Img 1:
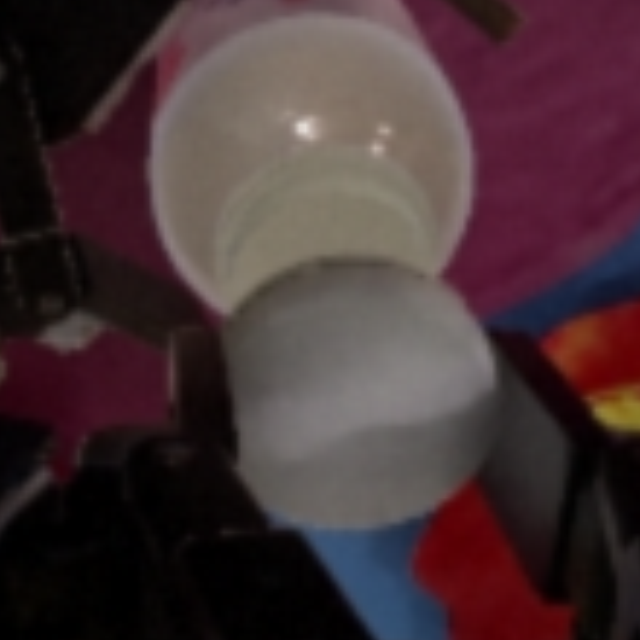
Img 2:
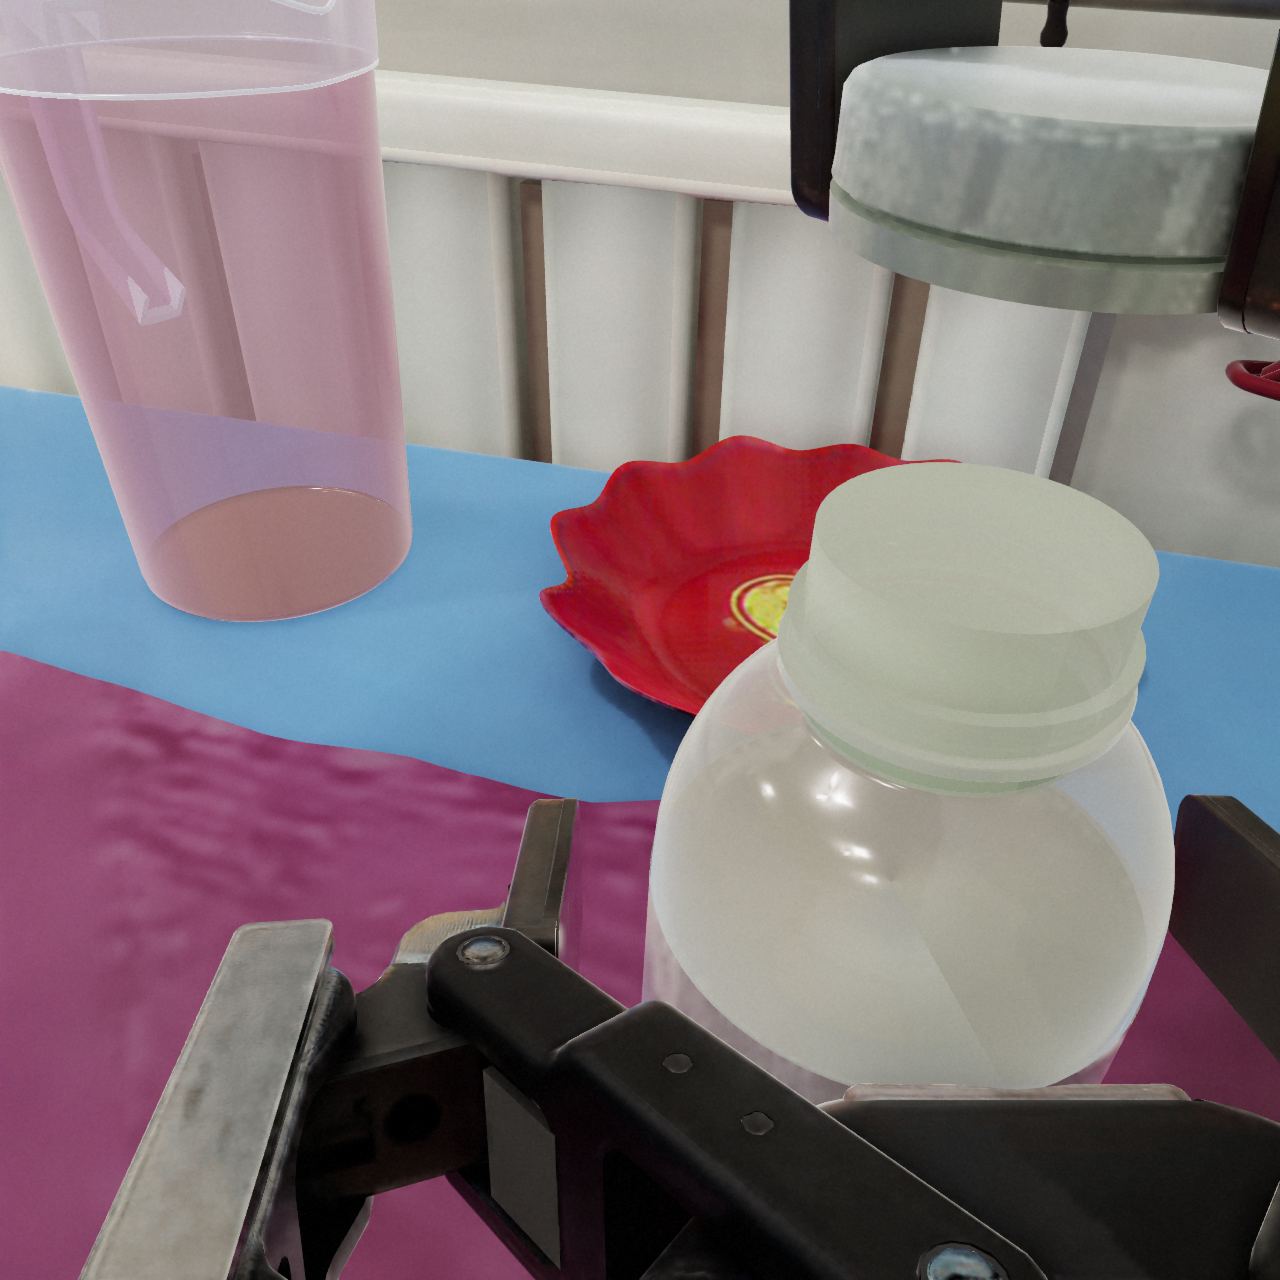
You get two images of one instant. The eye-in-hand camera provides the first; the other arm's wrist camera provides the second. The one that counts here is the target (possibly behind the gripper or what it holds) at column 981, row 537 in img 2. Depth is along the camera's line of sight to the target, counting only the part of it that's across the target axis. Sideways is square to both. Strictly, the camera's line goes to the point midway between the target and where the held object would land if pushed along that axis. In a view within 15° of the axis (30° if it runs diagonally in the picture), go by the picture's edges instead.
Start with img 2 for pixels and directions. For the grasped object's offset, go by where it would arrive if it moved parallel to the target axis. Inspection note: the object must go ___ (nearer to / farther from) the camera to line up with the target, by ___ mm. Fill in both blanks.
Farther from, 3.5 mm

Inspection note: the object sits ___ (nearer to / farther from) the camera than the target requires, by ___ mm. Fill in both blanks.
Nearer to, 3.5 mm

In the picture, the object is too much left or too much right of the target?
Too much right

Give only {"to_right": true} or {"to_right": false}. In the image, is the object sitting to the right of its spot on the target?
{"to_right": true}

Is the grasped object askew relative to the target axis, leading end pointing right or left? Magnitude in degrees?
0 deg

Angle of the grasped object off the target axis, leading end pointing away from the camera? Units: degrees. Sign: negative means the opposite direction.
0
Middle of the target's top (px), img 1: (332, 290)
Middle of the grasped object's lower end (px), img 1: (344, 375)
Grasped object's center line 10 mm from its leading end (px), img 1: (353, 414)
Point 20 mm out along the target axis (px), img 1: (348, 350)
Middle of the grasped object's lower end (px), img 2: (1059, 235)
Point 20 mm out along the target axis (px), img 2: (1023, 353)
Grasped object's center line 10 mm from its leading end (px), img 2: (1090, 106)
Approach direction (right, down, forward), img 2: [-0.01, 0.81, 0.59]
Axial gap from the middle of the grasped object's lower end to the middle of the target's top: 31.8 mm
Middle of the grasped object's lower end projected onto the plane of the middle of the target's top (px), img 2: (984, 554)
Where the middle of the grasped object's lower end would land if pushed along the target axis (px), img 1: (319, 276)
